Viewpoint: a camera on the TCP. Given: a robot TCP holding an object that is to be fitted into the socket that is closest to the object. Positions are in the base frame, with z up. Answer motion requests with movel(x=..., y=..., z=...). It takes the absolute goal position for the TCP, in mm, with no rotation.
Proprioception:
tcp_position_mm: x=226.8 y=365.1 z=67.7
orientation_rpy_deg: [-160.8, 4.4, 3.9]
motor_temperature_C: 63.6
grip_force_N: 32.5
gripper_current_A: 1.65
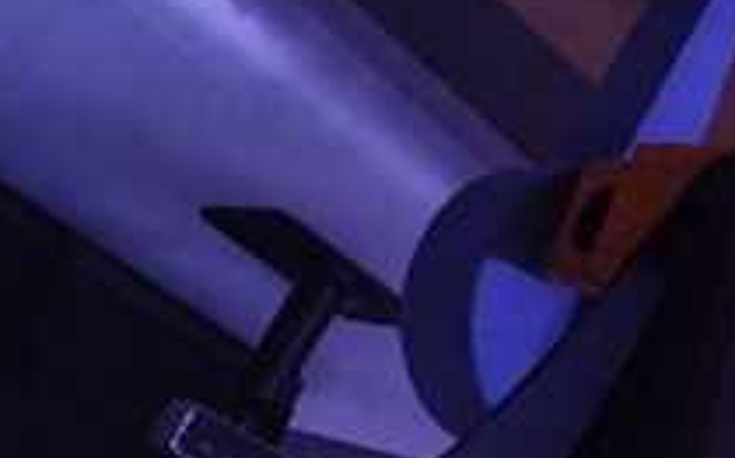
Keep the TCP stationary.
movel(x=226.8, y=365.1, z=67.7)
